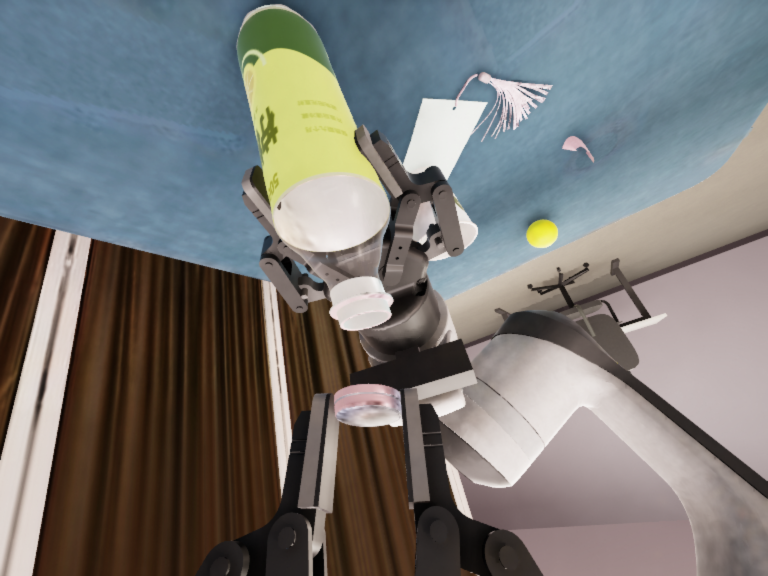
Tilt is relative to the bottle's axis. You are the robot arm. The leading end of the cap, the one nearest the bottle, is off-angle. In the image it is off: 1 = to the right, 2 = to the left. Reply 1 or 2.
1

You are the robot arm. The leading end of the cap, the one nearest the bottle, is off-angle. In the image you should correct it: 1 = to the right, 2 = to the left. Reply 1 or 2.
2

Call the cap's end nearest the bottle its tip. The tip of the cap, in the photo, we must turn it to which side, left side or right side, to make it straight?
left

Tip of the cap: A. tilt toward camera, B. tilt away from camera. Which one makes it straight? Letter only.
A

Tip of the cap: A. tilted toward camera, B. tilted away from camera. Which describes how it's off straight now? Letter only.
B

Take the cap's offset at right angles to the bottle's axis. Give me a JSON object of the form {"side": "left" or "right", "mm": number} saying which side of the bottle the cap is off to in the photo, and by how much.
{"side": "left", "mm": 7.0}

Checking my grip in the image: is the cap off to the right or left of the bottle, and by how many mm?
Left, 7.0 mm
